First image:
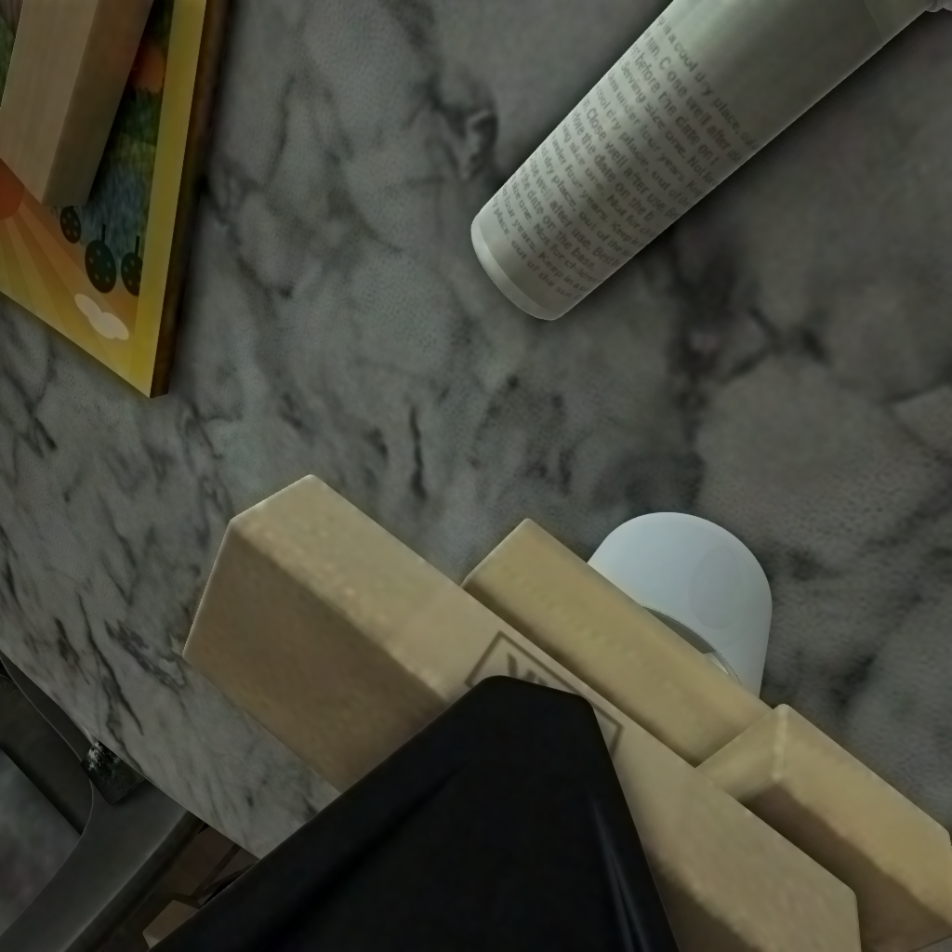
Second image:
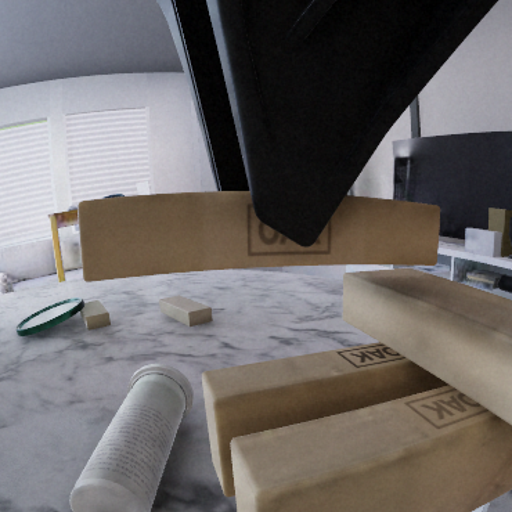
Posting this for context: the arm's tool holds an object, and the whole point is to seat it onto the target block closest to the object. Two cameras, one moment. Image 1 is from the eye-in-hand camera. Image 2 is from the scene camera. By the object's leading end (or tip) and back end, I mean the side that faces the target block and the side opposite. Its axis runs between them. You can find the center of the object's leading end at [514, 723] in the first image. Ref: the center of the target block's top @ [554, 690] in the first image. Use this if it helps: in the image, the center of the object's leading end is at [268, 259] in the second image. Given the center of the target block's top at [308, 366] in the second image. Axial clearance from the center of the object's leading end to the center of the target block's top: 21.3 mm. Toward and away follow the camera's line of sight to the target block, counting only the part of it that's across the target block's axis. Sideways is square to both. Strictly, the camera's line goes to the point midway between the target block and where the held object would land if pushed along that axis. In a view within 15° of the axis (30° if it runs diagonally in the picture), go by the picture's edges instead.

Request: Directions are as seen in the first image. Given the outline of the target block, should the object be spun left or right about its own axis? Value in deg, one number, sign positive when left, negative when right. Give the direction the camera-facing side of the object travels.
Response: 0
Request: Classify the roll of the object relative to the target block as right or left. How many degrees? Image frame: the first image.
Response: 0 deg
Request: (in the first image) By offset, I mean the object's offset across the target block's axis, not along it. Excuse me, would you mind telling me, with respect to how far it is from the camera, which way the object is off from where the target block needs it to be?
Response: Too near the camera
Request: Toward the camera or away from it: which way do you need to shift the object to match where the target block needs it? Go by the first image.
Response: Away
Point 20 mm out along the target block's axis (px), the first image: [501, 781]
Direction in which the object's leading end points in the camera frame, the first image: [0.41, -0.35, 0.84]
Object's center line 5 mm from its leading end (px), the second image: [268, 237]
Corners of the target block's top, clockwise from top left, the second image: [199, 370], [375, 341], [411, 362], [213, 401]
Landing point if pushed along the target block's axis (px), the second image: [272, 350]
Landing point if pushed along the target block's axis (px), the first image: [572, 630]
